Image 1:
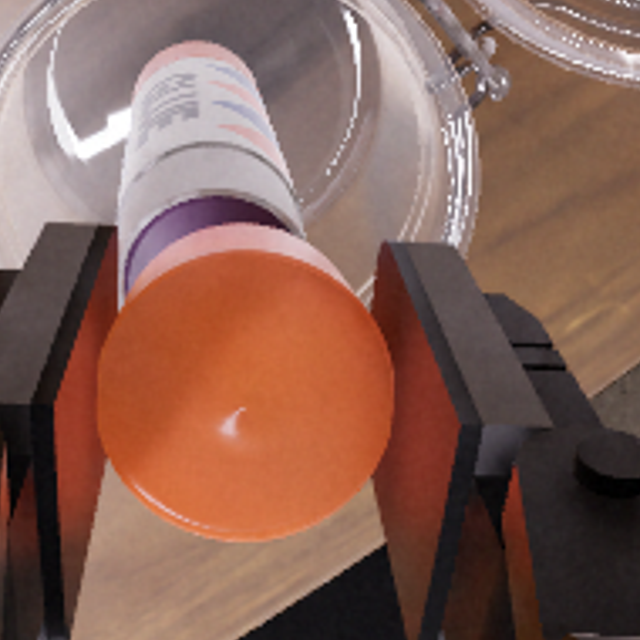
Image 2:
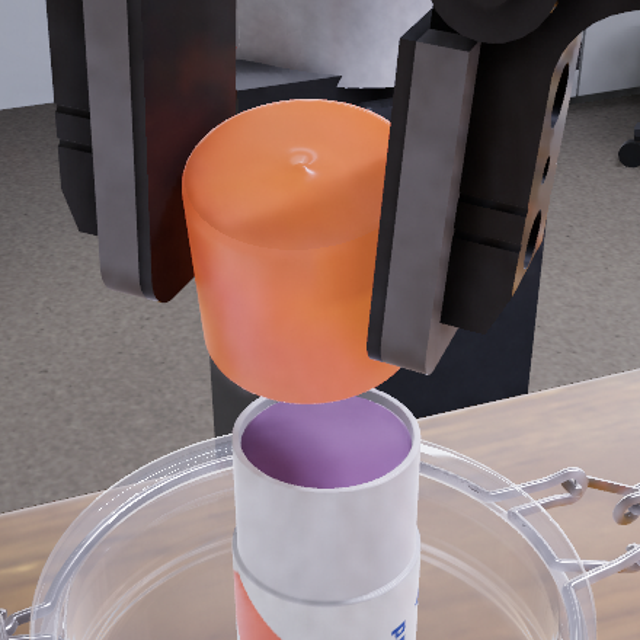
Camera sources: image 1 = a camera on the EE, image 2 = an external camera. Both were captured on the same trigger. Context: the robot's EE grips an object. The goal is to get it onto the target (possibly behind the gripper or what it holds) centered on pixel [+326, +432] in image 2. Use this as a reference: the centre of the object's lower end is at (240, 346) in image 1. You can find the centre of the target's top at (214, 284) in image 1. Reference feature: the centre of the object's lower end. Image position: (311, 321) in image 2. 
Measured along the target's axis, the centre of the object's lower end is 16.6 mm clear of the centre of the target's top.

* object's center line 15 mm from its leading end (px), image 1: (243, 378)
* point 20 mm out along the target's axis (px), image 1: (223, 358)
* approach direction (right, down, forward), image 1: [-0.10, -0.43, 0.90]
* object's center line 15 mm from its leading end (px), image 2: (305, 232)
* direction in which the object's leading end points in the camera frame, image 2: [0.05, 0.66, 0.75]
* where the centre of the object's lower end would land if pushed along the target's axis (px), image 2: (312, 428)
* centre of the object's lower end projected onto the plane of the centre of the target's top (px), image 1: (231, 286)

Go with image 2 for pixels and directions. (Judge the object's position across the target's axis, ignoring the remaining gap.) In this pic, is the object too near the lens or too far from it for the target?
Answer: Too far

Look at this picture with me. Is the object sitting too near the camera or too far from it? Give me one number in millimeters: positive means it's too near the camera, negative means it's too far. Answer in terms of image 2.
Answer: -1 mm

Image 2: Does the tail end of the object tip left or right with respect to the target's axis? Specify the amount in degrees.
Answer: 2 degrees left

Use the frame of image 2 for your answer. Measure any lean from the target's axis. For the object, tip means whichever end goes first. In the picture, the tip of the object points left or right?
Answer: right

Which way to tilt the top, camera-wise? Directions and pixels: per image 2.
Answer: Away from the camera.
